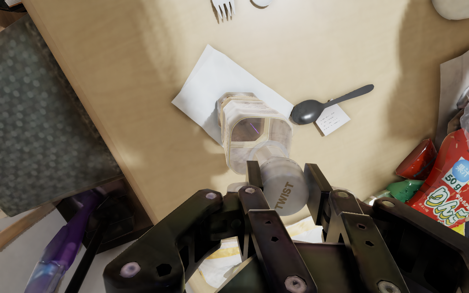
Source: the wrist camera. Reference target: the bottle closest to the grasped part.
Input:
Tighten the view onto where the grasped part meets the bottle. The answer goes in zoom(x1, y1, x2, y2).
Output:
zoom(240, 120, 340, 220)
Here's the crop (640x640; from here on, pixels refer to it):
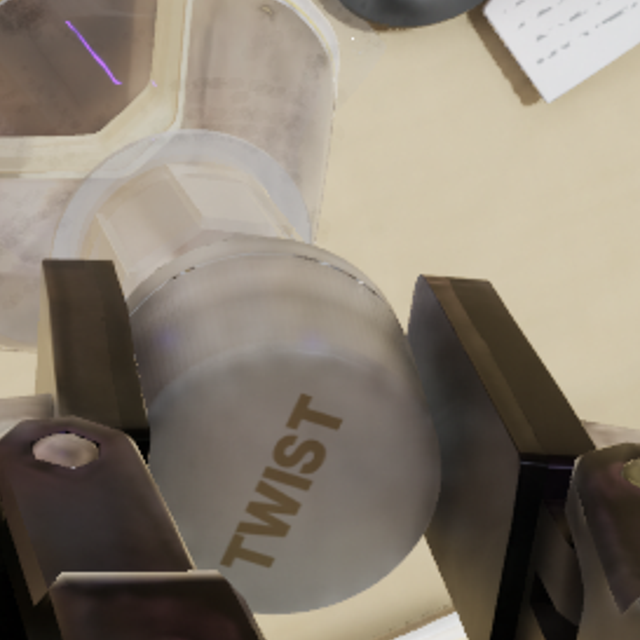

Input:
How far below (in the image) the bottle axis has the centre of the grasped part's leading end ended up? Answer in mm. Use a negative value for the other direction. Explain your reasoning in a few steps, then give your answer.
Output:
Leading end at x=251, y=376, bottle at x=223, y=326
Gap along the axis ≈ 12.2 mm
Pushed straight on, it lands at x=221, y=327
Its miss has a component of 1.6 px down in the image
Scale that way ≈ 8.23 px/mm
Offset = 1.6 / 8.23 = 0.2 mm
Final answer: 0.2

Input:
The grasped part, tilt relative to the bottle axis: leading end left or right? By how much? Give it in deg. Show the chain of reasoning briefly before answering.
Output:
Leading end at x=251, y=376
20 mm back along its center line: x=281, y=480
If it were straight, that would be at x=310, y=472
The difference has a component of 28.3 px left
At about 10.51 px/mm, that's 28.3 / 10.51 = 2.7 mm
Its rear end leans asin(2.7 / 20) = 8° that way, so its leading end points right
Final answer: Right, 8°

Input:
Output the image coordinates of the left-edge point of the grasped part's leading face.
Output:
x=96, y=374

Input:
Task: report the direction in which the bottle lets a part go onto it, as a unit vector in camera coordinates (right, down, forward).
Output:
[-0.11, -0.32, 0.94]

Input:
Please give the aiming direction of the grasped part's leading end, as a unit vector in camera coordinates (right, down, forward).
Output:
[0.02, -0.36, 0.93]

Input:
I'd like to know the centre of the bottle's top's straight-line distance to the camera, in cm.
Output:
18.5 cm
